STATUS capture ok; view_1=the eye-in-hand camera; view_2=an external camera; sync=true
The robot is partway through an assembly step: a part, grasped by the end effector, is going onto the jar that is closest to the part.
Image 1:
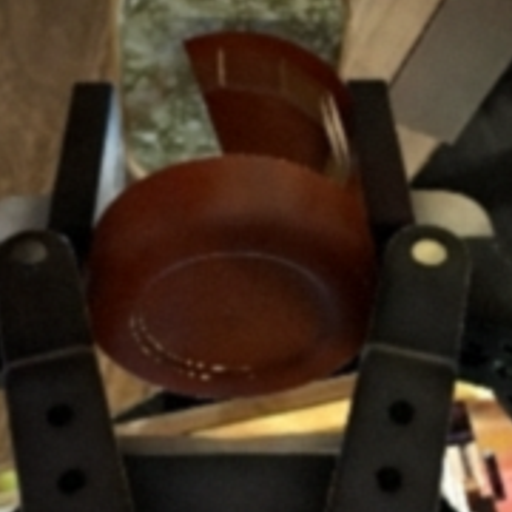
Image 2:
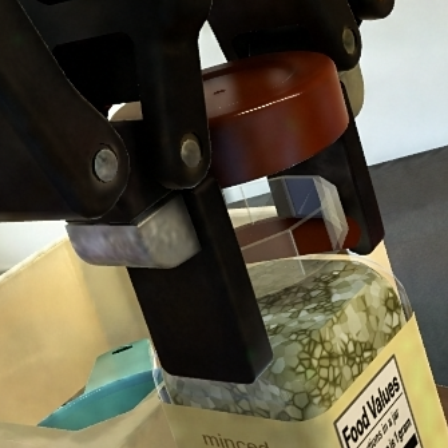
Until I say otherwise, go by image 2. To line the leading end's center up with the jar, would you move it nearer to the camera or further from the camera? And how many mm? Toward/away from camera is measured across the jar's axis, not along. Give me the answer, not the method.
Further, 3 mm
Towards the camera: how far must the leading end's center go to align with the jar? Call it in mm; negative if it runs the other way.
-3
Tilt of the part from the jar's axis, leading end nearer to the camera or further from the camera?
Further
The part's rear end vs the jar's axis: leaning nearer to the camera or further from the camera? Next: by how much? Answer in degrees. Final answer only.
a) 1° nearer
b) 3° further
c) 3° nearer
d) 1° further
c
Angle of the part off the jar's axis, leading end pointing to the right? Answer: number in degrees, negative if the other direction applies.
-2
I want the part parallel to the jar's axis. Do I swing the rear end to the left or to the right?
Left
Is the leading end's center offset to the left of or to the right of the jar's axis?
Right
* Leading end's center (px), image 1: (232, 258)
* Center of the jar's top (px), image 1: (231, 179)
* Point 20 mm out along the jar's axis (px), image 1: (234, 266)
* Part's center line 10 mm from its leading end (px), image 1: (232, 308)
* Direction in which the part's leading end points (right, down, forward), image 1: [-0.01, -0.74, 0.67]
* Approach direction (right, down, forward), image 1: [-0.02, -0.70, 0.71]
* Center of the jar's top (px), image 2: (240, 214)
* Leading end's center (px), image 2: (235, 147)
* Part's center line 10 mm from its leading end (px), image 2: (220, 98)
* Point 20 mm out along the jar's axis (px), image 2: (208, 120)
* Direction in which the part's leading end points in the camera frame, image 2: [0.28, 0.92, 0.26]
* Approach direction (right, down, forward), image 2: [0.32, 0.92, 0.21]
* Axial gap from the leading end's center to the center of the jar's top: 14 mm
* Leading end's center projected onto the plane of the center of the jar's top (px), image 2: (257, 214)
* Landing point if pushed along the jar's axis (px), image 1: (230, 199)
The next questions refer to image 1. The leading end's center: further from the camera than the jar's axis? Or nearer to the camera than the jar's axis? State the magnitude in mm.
Further, 4 mm
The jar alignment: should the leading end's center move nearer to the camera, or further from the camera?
Nearer
